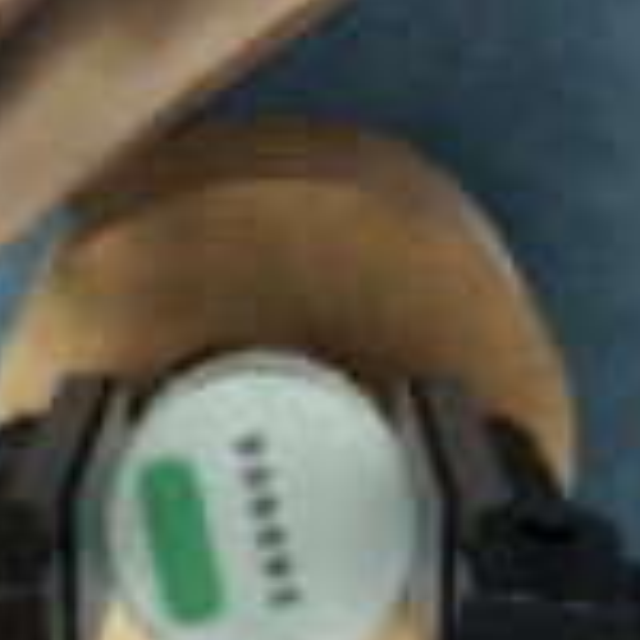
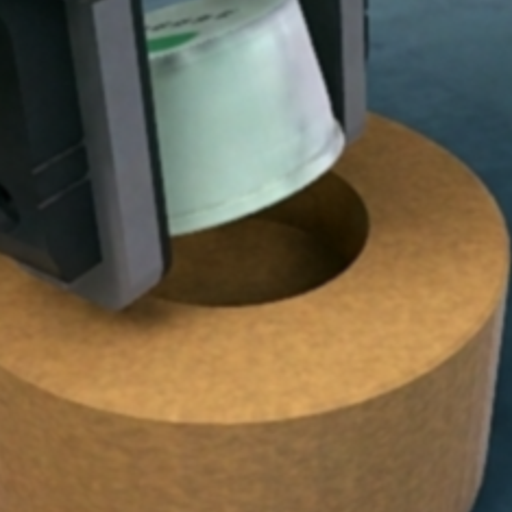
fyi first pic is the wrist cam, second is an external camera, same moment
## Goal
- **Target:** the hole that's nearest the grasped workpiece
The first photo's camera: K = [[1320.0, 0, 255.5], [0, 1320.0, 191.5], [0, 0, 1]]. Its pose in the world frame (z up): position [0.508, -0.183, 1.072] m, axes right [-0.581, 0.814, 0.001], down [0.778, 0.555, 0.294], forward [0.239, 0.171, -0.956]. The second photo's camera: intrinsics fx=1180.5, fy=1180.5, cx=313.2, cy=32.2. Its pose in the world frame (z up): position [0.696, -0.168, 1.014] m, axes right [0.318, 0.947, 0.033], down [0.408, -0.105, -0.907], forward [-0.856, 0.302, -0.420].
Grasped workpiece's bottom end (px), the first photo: (261, 492)
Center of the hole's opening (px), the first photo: (279, 465)
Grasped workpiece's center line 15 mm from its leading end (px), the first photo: (259, 515)
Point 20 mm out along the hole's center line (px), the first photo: (282, 556)
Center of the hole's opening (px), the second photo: (228, 217)
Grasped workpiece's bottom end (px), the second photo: (215, 178)
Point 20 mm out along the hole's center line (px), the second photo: (228, 80)
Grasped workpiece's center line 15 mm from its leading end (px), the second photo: (180, 67)
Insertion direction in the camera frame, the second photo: [-0.03, 0.91, 0.42]
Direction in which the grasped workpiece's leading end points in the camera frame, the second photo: [0.27, 0.94, 0.22]
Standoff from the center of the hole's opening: 7 mm
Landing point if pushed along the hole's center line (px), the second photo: (215, 224)
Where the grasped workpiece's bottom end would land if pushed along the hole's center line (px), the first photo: (261, 463)
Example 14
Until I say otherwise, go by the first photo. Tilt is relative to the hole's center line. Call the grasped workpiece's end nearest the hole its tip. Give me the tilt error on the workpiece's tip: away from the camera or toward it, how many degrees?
Away from the camera, 21°
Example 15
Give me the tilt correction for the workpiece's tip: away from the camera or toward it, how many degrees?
Toward the camera, 21°
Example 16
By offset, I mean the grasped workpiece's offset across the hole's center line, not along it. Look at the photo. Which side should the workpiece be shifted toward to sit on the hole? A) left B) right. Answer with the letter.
B
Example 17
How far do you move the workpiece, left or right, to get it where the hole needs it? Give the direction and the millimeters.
2 mm right
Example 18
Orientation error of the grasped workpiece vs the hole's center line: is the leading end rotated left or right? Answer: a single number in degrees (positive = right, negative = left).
1
